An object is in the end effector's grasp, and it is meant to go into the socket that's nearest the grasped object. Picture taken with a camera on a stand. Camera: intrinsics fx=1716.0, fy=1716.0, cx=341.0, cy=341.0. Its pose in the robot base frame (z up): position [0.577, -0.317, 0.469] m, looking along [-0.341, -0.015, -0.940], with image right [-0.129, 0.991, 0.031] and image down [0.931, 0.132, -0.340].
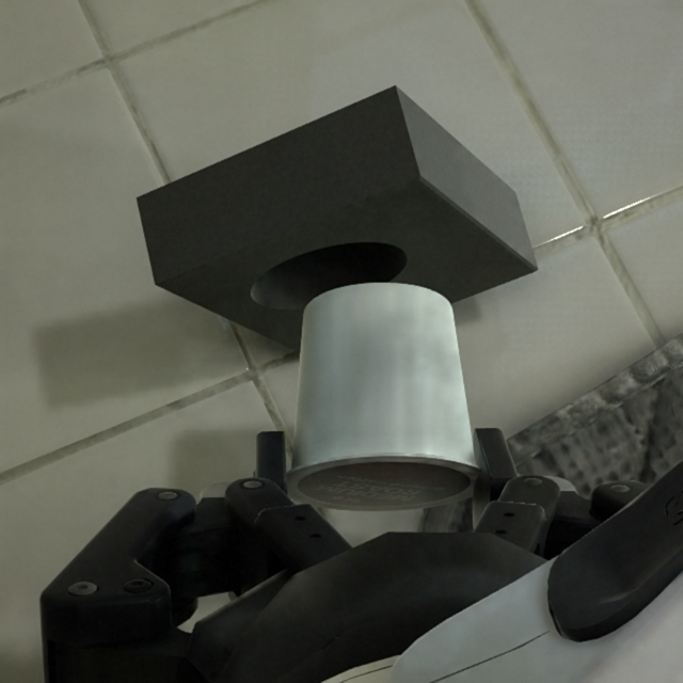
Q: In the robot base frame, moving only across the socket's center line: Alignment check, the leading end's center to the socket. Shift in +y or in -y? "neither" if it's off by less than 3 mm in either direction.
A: -y
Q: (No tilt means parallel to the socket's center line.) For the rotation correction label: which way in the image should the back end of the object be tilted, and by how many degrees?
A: Right, 12°
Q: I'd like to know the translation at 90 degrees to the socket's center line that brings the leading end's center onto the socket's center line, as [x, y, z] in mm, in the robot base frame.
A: [2.7, -7.1, -17.8]
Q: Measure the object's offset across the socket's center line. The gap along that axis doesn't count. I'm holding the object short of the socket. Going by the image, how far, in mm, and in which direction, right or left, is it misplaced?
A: 9.8 mm, right
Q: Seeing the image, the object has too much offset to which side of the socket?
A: The right
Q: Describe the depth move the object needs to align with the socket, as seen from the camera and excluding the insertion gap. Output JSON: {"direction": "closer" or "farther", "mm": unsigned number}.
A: {"direction": "farther", "mm": 16.7}
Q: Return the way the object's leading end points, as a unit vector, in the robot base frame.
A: [-0.99, -0.15, 0.00]
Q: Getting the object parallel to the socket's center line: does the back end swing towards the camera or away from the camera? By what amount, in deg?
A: Away, 2 degrees
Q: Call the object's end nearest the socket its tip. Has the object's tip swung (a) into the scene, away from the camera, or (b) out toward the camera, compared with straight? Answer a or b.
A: a
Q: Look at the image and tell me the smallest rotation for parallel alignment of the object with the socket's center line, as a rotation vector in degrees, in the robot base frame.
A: [0, 0, 12]
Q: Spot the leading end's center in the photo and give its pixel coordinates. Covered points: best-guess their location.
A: (377, 307)
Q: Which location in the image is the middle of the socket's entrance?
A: (329, 277)
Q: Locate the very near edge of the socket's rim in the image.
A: (320, 247)
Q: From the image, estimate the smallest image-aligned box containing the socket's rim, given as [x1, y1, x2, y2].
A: [251, 242, 407, 309]
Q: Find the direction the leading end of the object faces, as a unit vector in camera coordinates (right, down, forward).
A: [-0.02, -0.94, 0.34]
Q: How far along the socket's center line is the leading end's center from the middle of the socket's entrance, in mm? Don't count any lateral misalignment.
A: 17.4 mm
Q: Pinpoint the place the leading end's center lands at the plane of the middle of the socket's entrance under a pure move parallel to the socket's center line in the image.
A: (361, 243)
